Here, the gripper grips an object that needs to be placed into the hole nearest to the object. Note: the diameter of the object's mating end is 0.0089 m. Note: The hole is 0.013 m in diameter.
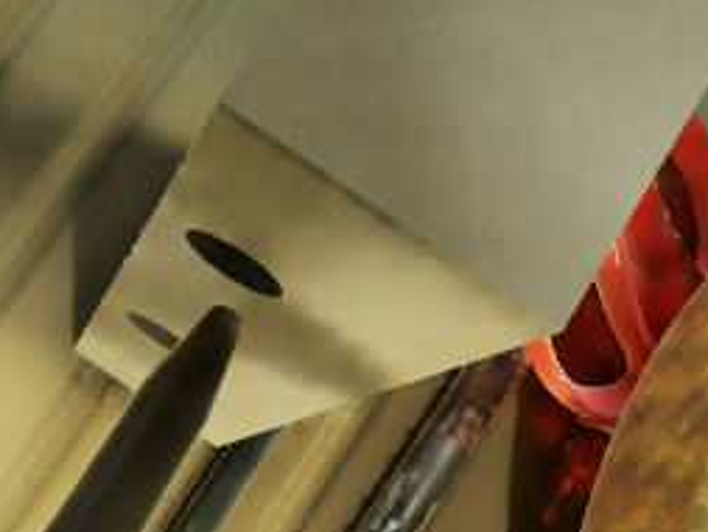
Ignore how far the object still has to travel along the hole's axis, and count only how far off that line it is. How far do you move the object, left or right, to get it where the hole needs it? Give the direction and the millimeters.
3 mm left
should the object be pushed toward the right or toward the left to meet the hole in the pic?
toward the left
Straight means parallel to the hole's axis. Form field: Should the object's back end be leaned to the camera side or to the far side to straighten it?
The back end should be leaned 10° to the far side.
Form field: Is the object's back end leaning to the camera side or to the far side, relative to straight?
The back end leans 10° to the camera side.
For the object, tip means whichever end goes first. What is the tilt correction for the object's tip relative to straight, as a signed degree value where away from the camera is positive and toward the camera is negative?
-10°
